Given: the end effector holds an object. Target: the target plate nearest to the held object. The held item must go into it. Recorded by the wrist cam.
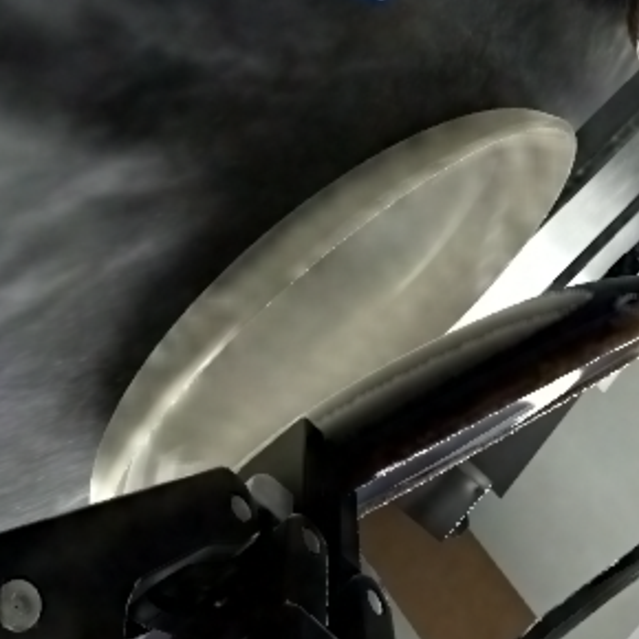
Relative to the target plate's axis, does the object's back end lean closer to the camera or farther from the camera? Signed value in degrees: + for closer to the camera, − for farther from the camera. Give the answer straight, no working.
1

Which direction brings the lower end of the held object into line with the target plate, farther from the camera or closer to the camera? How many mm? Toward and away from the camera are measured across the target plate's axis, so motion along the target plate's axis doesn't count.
Hard to tell from this view: somewhere between 13 mm closer and 4 mm farther. A closer look or another angle would help.

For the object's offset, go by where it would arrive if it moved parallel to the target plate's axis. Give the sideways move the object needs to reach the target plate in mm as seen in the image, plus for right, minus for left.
-1 mm

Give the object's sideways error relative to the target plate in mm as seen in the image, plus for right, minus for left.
+1 mm

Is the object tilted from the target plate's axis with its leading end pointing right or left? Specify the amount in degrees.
Right, 16°

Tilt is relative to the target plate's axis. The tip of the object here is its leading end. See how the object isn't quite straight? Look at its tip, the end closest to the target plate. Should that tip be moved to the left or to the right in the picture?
Left
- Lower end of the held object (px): (435, 382)
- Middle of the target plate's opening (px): (385, 327)
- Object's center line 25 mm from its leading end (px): (462, 444)
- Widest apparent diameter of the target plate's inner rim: 602 px
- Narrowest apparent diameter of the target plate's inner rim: 140 px
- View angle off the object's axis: 82°
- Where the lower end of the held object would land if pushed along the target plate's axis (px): (388, 324)
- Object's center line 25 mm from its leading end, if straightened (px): (477, 433)
